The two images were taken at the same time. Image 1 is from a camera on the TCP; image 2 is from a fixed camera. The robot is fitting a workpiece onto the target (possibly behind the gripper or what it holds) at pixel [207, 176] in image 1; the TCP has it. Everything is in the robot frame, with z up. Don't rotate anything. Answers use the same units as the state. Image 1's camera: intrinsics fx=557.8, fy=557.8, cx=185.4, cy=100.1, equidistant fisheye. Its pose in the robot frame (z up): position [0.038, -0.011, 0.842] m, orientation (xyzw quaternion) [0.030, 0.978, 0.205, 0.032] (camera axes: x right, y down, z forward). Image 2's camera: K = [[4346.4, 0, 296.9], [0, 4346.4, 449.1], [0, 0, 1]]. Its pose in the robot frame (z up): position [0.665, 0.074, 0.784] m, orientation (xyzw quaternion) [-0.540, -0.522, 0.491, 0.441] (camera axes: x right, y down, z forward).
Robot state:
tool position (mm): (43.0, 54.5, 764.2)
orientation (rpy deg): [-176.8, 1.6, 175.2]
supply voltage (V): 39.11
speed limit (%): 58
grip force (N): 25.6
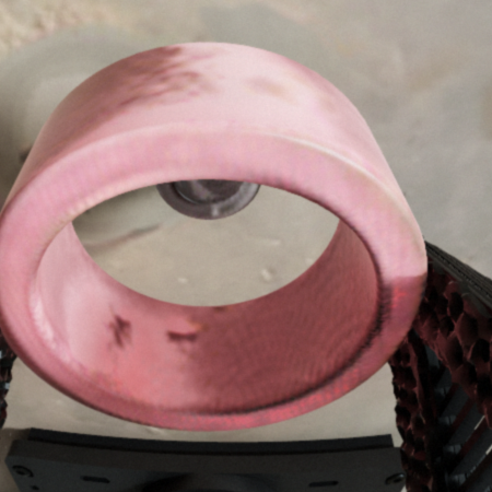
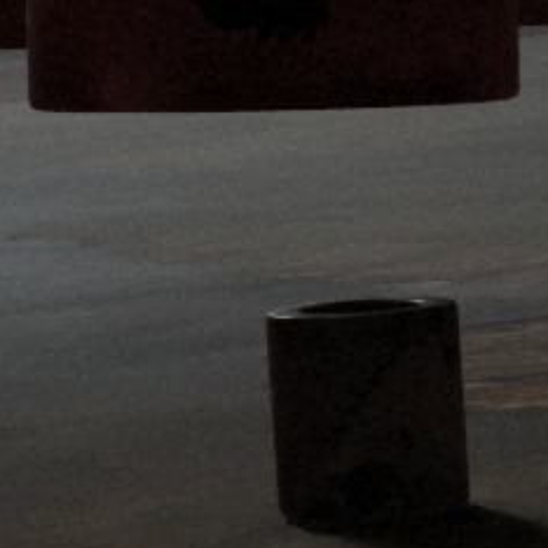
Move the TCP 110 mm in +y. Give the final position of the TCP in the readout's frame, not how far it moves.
(43.0, 164.5, 764.2)
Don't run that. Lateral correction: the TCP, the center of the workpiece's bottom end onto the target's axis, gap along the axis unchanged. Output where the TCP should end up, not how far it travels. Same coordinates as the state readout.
(43.6, 64.9, 764.2)
